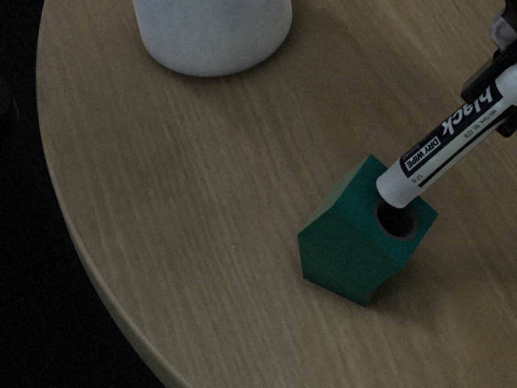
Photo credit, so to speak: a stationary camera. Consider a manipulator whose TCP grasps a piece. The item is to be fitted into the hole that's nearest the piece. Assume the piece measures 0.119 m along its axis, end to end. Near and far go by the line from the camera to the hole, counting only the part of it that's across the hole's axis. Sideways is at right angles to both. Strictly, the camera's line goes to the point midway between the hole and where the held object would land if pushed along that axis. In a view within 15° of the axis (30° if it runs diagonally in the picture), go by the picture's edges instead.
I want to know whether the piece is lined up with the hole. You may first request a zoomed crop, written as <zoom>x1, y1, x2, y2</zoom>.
<zoom>317, 50, 517, 250</zoom>
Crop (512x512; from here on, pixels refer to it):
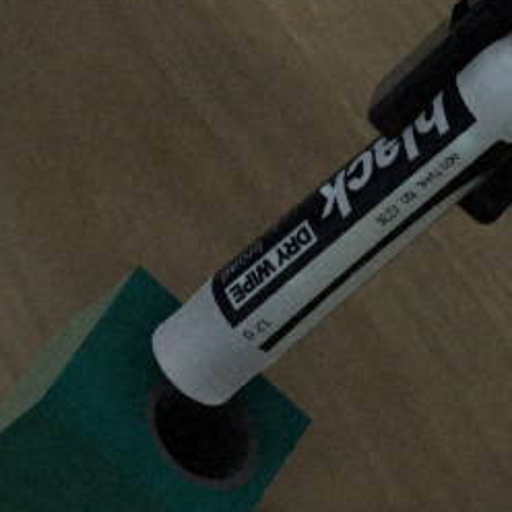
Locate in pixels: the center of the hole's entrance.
(201, 430)
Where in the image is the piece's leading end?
(189, 365)
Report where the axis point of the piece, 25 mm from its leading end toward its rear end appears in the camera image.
(277, 289)
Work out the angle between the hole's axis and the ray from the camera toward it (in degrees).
39
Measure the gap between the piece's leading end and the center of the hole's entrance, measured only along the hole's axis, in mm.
4.8
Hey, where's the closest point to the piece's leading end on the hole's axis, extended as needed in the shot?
(215, 421)
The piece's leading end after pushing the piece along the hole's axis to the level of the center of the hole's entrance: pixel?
(176, 375)
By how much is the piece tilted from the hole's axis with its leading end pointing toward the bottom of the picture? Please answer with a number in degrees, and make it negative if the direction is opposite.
3
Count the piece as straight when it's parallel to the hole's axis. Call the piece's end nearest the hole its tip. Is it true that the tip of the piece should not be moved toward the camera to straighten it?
Yes
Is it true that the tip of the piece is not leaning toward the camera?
No
